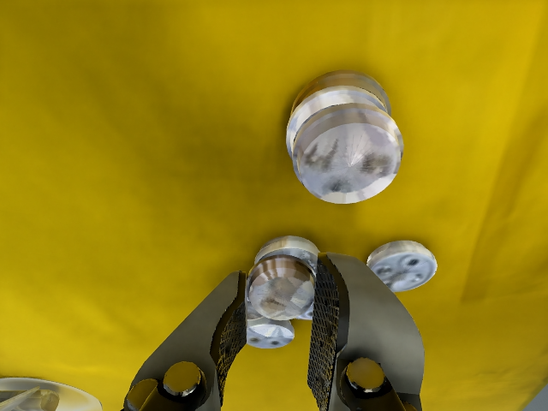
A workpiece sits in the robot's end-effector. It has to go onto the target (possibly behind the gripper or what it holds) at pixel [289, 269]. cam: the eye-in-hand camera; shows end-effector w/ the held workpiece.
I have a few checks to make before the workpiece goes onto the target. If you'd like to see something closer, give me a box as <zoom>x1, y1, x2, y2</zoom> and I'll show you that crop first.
<zoom>220, 210, 370, 360</zoom>
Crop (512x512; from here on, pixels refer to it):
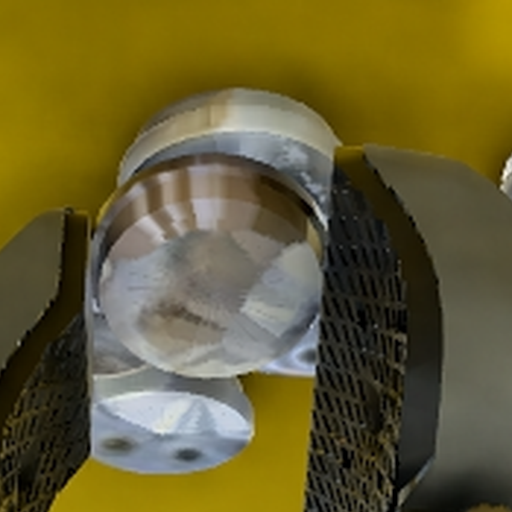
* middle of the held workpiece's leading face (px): (209, 252)
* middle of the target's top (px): (236, 204)
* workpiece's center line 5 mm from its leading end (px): (210, 281)
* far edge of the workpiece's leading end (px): (213, 347)
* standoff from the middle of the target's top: 4.1 mm
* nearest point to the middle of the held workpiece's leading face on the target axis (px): (237, 235)
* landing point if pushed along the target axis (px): (209, 220)
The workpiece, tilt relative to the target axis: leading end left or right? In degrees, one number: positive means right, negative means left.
-1
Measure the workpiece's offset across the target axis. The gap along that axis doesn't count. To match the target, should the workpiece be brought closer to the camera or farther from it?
Closer
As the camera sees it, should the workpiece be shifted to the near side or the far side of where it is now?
the near side
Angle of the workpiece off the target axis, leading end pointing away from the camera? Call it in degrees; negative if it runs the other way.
19
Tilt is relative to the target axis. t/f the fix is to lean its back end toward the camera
false
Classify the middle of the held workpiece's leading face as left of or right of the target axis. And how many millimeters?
3.0 mm left
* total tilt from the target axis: 19 deg
